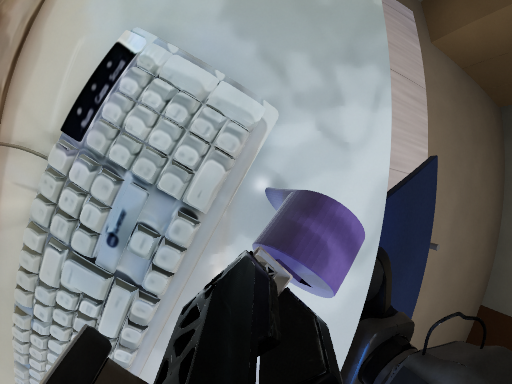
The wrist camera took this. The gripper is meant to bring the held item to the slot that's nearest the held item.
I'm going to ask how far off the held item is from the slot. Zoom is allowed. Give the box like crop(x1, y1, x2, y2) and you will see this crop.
crop(170, 190, 300, 320)
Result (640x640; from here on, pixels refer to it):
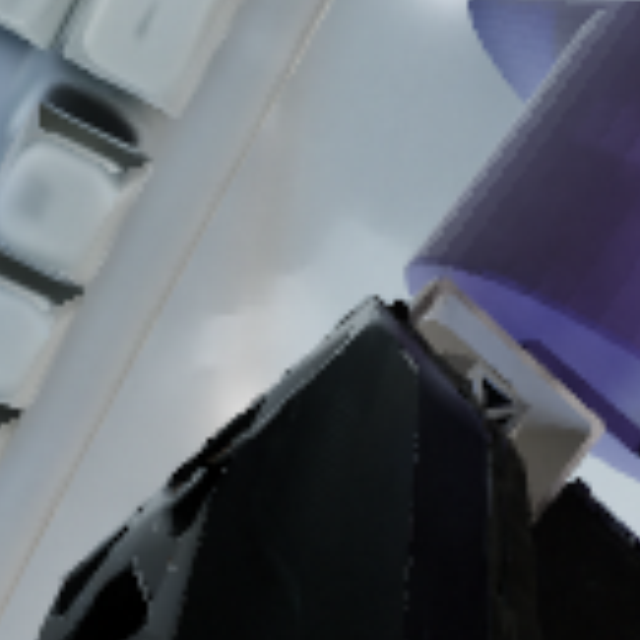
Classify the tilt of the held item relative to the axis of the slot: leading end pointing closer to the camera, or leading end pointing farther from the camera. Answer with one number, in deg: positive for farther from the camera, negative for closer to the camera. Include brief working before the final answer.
If it were straight, the held item would be seen about 77° from end-on
It's seen about 77° from end-on
Its tail end leans 77 - 77 = 0°
So: 0
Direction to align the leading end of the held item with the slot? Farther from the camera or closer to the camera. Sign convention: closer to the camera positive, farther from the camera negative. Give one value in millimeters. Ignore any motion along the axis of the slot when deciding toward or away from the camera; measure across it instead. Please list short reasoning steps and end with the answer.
Leading end at (507, 349), slot at (598, 409)
Gap along the axis ≈ 0.6 mm
Pushed straight in, it lands at (510, 344)
Its miss has a component of 5.3 px closer to the camera
Scale that way ≈ 2.26 px/mm
Offset = 5.3 / 2.26 = 2.3 mm
So: -2.3
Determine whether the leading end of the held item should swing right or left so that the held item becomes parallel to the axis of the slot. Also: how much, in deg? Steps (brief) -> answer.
Leading end at (507, 349)
10 mm back along its center line: (444, 430)
If it were straight, that would be at (447, 432)
The difference has a component of 3.2 px left
At about 10.55 px/mm, that's 3.2 / 10.55 = 0.3 mm
Its tail end leans asin(0.3 / 10) = 2° that way, so its leading end points right
So: left, 2°
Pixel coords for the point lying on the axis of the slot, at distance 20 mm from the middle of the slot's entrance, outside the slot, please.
(481, 577)
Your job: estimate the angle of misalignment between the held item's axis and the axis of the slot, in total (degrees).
2°
